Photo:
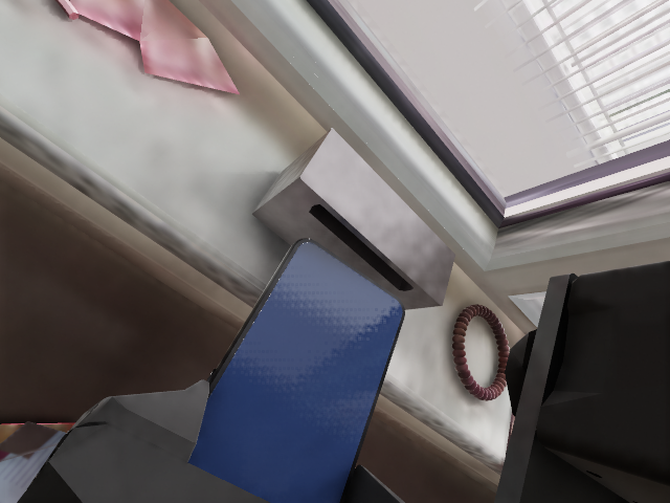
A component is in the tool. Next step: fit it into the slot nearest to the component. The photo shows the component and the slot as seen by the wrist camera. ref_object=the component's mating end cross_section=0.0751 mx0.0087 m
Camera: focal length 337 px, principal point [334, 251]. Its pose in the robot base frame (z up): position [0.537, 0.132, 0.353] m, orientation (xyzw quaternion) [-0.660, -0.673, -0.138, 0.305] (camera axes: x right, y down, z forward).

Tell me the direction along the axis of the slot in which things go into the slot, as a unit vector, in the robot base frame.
[-0.84, 0.54, 0.00]
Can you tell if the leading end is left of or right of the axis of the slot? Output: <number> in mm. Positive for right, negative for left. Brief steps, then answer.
Leading end at [355, 270], slot at [363, 251]
Gap along the axis ≈ 9.4 mm
Pushed straight in, it lands at [361, 257]
Its miss has a component of 0.0 px left
Scale that way ≈ 1.77 px/mm
Offset = 0.0 / 1.77 = 0.0 mm
Answer: 0.0
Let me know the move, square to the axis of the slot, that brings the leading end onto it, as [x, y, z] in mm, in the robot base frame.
[-1.9, -3.0, 5.9]
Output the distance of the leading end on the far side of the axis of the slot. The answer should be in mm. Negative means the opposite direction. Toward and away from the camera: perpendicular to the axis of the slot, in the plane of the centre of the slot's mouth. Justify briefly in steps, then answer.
Leading end at [355, 270], slot at [363, 251]
Gap along the axis ≈ 9.4 mm
Pushed straight in, it lands at [361, 257]
Its miss has a component of 6.5 px away from the camera
Scale that way ≈ 0.94 px/mm
Offset = 6.5 / 0.94 = 6.9 mm
Answer: +6.9
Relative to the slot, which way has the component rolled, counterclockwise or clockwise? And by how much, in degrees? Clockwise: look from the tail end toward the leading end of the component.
12 degrees counterclockwise
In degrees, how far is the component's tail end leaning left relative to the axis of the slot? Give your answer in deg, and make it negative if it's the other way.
+1
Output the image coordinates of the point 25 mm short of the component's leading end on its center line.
[338, 308]
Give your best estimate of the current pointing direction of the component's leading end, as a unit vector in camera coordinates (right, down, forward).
[0.39, -0.76, 0.52]
